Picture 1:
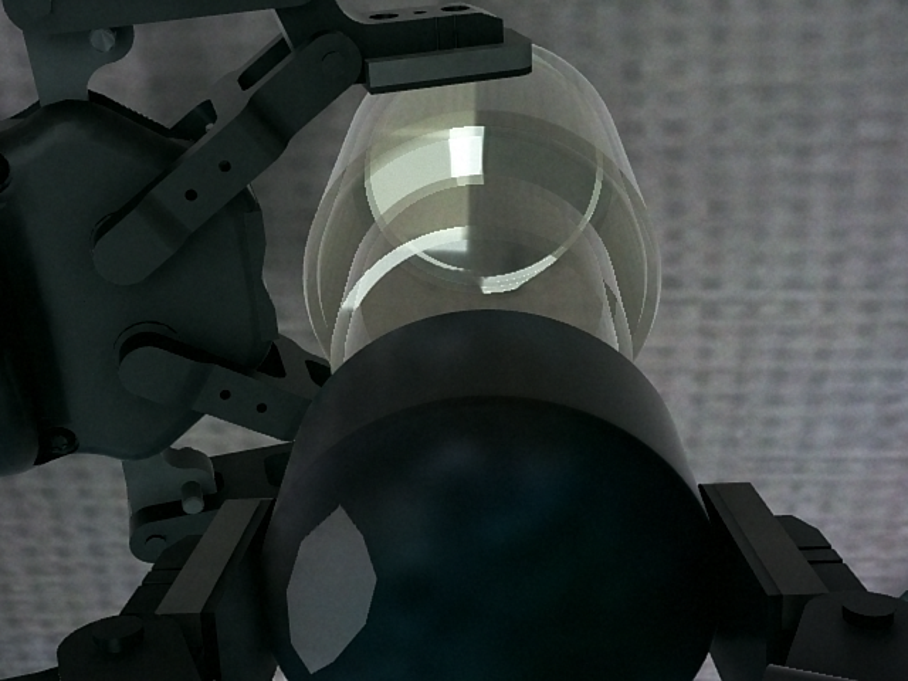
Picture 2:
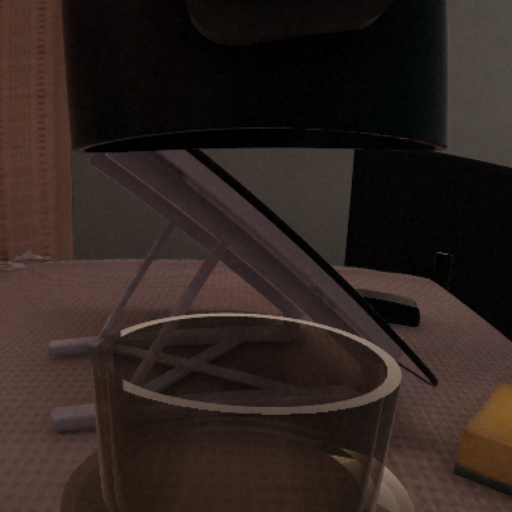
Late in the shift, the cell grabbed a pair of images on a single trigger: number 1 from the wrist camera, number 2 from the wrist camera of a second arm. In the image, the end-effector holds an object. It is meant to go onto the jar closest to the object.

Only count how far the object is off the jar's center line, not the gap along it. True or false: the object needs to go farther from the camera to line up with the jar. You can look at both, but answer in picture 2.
False
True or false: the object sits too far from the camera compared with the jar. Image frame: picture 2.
True
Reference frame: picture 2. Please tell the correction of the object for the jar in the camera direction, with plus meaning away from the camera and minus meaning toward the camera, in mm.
-0.9 mm
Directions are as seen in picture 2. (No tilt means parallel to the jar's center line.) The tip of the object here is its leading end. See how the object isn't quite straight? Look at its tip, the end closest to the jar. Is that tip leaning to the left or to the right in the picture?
Right
